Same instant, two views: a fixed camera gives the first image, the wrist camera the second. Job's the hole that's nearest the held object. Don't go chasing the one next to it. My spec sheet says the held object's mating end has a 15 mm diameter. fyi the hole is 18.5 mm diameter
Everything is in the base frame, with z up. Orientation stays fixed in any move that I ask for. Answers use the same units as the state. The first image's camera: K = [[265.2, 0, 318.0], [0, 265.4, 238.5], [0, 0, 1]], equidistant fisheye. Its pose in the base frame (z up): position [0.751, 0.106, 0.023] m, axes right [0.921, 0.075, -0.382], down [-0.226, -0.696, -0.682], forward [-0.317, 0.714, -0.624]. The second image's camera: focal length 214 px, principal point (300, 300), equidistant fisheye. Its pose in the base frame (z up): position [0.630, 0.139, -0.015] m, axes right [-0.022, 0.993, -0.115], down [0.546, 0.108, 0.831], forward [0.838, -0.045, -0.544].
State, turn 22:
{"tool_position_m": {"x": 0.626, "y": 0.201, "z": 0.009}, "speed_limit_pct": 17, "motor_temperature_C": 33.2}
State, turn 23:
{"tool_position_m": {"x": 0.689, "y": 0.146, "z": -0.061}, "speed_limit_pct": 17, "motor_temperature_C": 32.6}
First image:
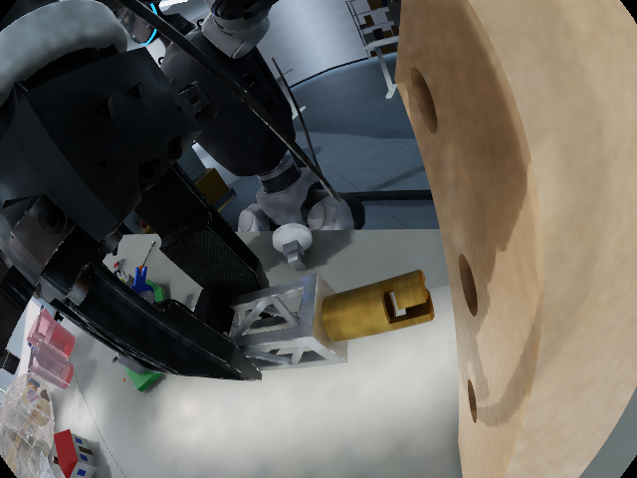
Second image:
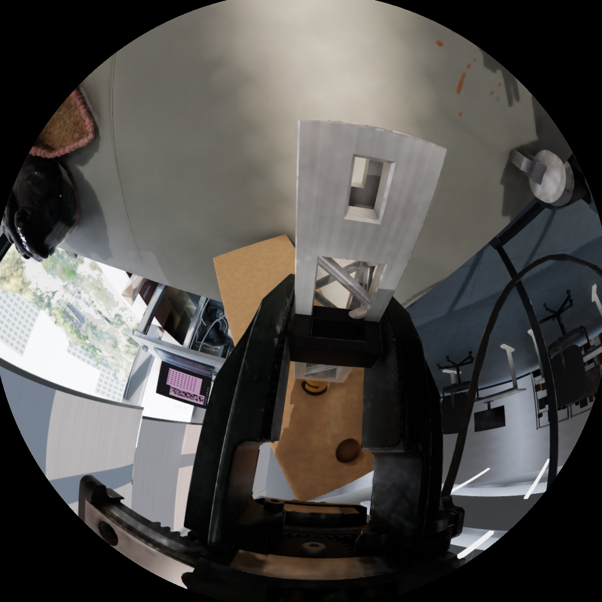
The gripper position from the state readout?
{"x": 0.689, "y": 0.146, "z": -0.061}
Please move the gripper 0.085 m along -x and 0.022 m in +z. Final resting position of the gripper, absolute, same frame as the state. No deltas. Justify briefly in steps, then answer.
Now at {"x": 0.689, "y": 0.146, "z": -0.061}
Move by {"x": -0.085, "y": 0.000, "z": 0.022}
x: 0.689 - 0.085 = 0.604
y: 0.146 + 0.000 = 0.146
z: -0.061 + 0.022 = -0.039
=> {"x": 0.604, "y": 0.146, "z": -0.039}
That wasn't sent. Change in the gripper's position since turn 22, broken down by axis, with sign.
{"x": 0.063, "y": -0.055, "z": -0.070}
